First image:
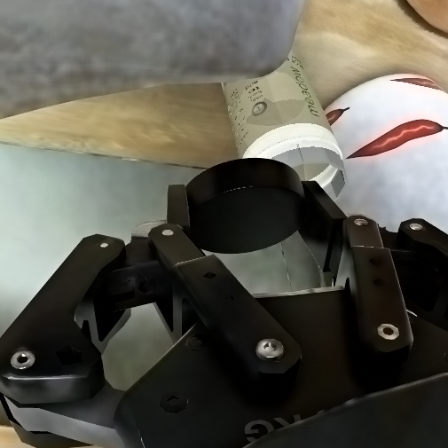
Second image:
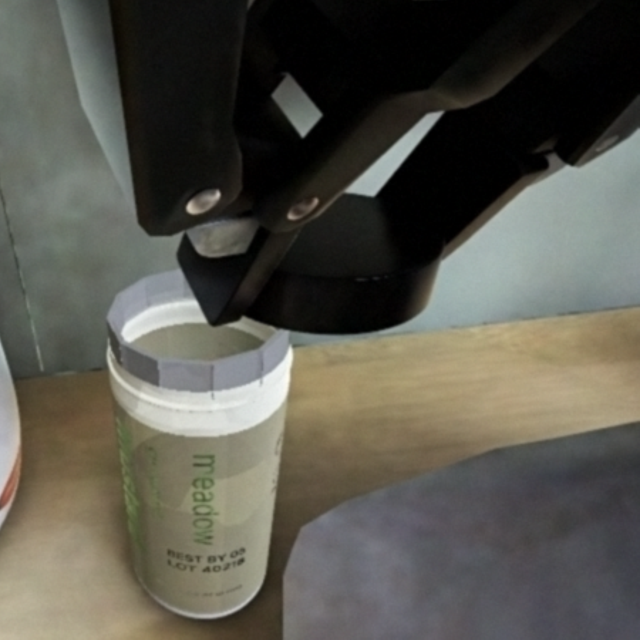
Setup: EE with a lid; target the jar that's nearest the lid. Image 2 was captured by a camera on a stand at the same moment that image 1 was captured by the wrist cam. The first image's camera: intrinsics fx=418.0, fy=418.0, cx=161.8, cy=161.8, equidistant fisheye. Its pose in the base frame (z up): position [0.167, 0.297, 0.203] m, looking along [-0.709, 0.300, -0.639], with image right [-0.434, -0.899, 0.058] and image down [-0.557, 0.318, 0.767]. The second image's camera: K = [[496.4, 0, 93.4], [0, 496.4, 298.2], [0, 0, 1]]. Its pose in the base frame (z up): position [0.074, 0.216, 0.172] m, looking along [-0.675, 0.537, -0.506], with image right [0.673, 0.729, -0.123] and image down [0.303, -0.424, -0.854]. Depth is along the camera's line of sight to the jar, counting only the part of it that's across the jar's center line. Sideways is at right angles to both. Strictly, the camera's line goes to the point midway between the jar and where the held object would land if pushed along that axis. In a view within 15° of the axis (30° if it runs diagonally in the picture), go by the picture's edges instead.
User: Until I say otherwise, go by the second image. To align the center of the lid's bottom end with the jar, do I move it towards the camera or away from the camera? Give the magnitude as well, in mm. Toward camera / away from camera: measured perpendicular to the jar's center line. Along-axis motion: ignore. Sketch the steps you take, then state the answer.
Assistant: The second image: leading end at (311, 276), jar at (195, 309)
The first image: leading end at (241, 197), jar at (300, 193)
Let g be the gap along the axis, d the offset away from the second image's camera, and s the offset to the right in the second image
s ≈ 26.9 mm
In the second image it looks 7.7 mm out along the axis: 0.84 g + 0.53 d - 0.07 s = 7.7
In the first image it looks -23.8 mm across the axis (right is positive): -0.85 d - 0.53 s = -23.8
Solving: g = 4.3 mm, d = 11.2 mm
Final answer: 11.2 mm towards
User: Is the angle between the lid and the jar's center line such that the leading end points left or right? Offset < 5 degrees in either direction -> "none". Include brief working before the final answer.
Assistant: Leading end at (311, 276)
10 mm back along its center line: (316, 239)
If it were straight, that would be at (315, 238)
The difference has a component of 1.0 px right
At about 4.6 px/mm, that's 1.0 / 4.6 = 0.2 mm
Its rear end leans asin(0.2 / 10) = 1° that way, so its leading end points left
Final answer: none
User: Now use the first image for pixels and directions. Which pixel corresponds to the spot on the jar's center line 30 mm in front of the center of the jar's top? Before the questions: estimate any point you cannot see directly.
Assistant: (318, 253)
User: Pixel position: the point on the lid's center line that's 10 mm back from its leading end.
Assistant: (245, 218)
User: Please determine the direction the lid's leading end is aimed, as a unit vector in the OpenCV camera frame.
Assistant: [-0.04, -0.76, 0.65]
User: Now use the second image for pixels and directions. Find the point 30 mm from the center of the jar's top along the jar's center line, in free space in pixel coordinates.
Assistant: (192, 193)
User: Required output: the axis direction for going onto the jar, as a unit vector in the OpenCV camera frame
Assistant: [0.12, 0.85, 0.51]
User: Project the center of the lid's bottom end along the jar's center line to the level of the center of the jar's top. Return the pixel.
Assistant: (309, 290)
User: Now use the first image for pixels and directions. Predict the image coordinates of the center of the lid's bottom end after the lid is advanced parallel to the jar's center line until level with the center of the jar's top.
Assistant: (239, 189)
